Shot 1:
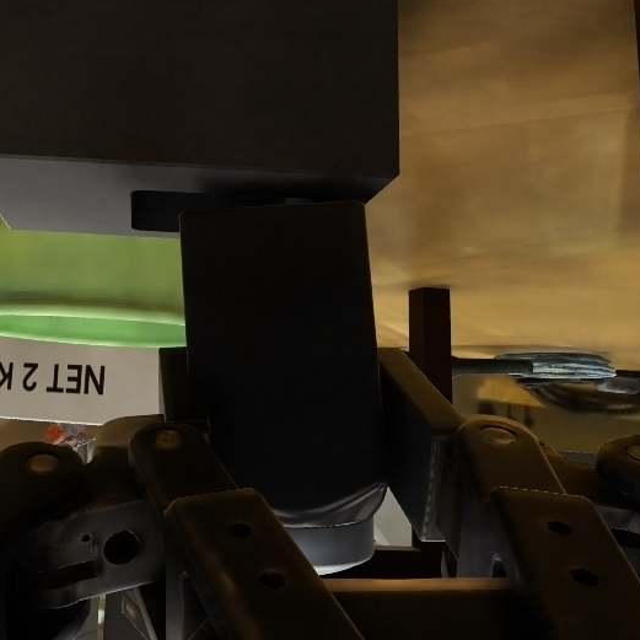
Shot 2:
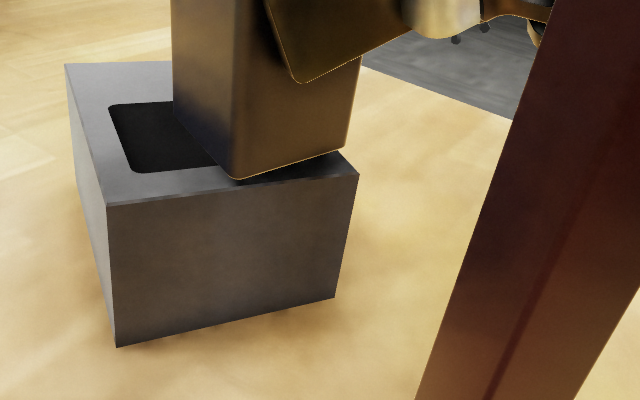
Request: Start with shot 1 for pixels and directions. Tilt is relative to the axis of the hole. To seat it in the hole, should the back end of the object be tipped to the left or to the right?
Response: left
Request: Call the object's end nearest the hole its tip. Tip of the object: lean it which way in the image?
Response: Right
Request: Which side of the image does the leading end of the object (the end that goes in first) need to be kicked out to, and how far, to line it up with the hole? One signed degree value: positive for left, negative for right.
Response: -4°
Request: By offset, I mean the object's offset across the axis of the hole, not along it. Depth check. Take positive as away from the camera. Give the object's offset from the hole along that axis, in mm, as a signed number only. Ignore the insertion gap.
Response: -14
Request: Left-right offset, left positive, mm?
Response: -12 mm
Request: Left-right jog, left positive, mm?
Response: 12 mm
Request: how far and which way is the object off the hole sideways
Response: 12 mm right
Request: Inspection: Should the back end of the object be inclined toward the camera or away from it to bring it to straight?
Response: The back end should be inclined 4° toward the camera.
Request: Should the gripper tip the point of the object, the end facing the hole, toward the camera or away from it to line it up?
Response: Away from it
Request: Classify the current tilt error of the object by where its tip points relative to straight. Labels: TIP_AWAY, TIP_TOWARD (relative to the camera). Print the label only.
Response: TIP_TOWARD
